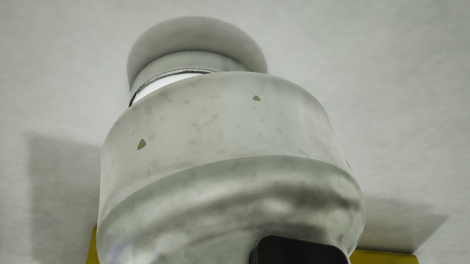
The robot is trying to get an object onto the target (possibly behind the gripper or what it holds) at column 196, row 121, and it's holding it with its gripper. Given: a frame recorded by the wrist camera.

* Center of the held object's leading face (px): [217, 148]
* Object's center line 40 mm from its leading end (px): [238, 256]
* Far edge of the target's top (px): [195, 162]
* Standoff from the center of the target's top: 40.9 mm
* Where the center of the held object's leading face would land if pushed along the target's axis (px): [219, 69]
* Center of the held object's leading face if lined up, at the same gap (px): [191, 197]
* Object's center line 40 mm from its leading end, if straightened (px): [215, 256]
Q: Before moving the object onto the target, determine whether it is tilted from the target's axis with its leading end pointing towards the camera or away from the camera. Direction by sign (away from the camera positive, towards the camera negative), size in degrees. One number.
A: -1
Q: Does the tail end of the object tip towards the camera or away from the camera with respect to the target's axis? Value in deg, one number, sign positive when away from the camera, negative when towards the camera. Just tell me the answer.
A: 1
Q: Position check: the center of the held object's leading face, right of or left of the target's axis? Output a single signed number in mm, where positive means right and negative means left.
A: 8.8
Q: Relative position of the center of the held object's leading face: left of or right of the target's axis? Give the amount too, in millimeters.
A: Right, 8.8 mm
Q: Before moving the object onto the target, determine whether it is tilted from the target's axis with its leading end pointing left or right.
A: Left
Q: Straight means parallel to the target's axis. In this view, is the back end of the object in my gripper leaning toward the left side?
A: No
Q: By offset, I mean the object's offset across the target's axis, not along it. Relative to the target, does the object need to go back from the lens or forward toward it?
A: Back from the lens, 32.9 mm.
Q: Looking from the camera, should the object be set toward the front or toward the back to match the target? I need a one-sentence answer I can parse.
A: It should be set toward the back.
